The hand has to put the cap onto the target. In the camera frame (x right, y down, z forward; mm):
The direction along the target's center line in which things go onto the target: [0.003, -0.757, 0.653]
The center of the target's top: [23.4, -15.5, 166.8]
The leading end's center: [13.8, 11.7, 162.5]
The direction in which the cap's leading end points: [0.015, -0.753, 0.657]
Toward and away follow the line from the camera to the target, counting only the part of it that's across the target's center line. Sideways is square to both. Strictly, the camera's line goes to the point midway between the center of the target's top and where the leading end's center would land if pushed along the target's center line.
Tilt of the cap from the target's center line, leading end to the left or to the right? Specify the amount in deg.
1° right

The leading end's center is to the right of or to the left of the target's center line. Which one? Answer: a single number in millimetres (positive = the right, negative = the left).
-11.5

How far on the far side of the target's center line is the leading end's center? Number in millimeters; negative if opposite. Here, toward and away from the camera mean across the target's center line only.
12.9
